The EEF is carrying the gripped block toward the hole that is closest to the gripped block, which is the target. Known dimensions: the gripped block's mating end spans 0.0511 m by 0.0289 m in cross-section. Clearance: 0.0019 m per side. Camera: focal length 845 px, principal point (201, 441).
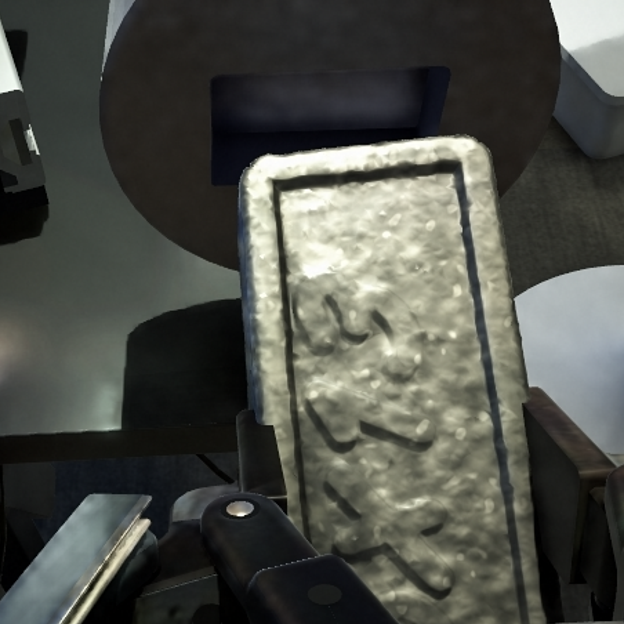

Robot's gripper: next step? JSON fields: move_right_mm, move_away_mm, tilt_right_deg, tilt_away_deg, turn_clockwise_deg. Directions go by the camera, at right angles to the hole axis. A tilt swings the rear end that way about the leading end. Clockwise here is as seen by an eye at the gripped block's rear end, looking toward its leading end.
{"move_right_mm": -5.5, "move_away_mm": 8.3, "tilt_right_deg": 0, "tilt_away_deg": -19, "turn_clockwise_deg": 1}

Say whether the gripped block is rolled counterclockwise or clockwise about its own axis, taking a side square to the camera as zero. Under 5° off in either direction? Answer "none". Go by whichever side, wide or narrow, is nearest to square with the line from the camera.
clockwise
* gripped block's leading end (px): (353, 174)
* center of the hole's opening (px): (323, 130)
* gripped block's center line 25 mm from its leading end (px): (366, 283)
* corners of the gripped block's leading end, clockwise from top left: (250, 148), (474, 127), (442, 197), (250, 214)
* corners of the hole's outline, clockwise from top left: (206, 74), (453, 65), (426, 179), (211, 186)
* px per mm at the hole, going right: 4.3
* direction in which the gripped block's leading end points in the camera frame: [-0.07, -0.98, 0.20]
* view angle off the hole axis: 40°
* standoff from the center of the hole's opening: 25.6 mm
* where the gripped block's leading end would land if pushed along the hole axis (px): (344, 96)
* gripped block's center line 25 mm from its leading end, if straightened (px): (363, 262)
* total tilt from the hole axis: 19°
